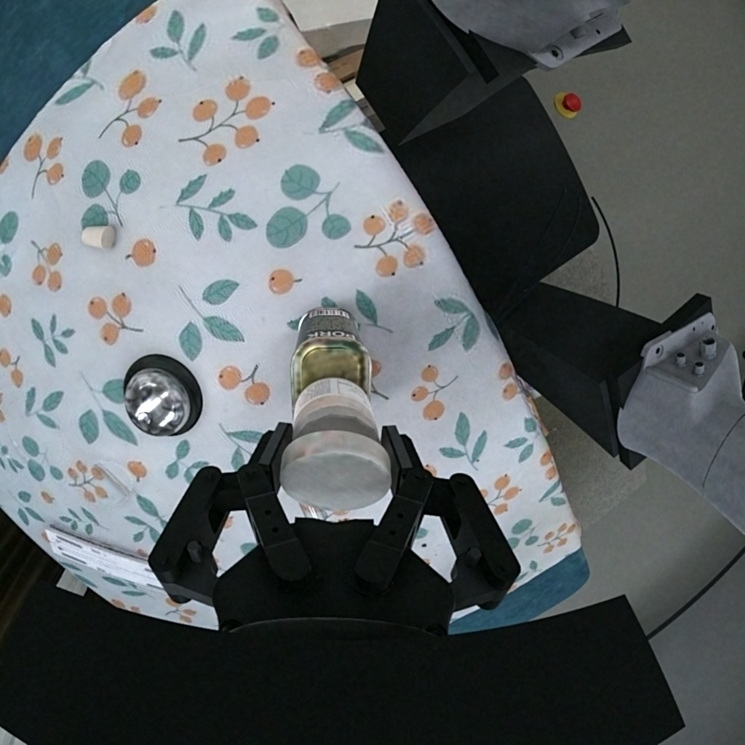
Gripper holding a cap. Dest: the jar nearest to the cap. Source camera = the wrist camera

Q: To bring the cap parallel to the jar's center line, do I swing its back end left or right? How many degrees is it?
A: right, 6 degrees

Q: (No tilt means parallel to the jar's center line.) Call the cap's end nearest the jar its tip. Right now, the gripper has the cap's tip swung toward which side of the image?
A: Right

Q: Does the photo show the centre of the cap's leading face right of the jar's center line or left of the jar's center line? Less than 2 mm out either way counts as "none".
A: none

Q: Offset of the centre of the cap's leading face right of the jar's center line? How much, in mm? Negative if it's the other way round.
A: -1

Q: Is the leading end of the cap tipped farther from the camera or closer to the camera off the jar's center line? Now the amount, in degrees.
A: closer, 19 degrees

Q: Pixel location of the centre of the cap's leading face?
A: (335, 464)

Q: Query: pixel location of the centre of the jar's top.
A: (336, 454)

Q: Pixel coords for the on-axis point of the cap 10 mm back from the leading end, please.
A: (335, 481)

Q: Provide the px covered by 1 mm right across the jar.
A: 1.9

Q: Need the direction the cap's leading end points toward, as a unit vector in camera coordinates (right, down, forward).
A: [-0.04, -0.65, 0.76]

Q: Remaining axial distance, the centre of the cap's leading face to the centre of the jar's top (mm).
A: 10 mm

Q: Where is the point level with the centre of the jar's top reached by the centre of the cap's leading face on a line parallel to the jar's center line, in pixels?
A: (335, 454)

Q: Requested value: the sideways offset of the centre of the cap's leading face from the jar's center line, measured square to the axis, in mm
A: 1 mm
